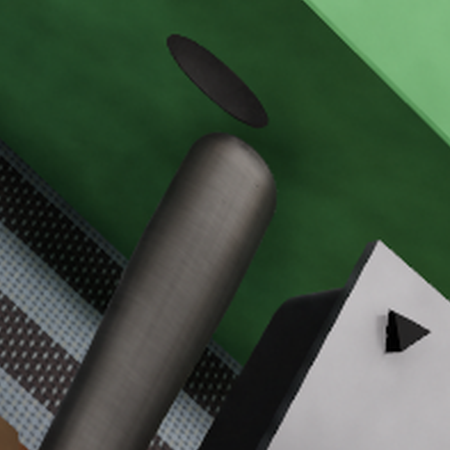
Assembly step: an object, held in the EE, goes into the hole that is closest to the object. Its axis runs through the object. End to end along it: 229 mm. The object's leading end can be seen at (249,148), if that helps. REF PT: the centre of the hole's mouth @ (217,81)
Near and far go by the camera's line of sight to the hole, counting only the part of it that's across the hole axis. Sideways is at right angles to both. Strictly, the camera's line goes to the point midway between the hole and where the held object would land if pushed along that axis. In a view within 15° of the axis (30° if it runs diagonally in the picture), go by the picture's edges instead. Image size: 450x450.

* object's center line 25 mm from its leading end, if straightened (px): (186,252)
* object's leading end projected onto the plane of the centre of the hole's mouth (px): (258,135)
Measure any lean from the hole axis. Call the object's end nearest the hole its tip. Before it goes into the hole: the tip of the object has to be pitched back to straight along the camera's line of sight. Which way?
Toward the lens
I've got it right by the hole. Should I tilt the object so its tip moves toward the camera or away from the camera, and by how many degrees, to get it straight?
Tip toward the camera, 2°
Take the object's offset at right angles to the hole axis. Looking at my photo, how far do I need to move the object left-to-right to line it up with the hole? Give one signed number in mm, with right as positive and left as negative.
-11.8 mm
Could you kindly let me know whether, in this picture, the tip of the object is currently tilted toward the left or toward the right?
The tip is tilted toward the left.
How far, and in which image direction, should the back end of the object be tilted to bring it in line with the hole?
3° to the left
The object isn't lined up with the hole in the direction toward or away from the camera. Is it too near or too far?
Too far
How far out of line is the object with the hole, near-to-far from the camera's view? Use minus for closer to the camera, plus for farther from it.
+6.3 mm
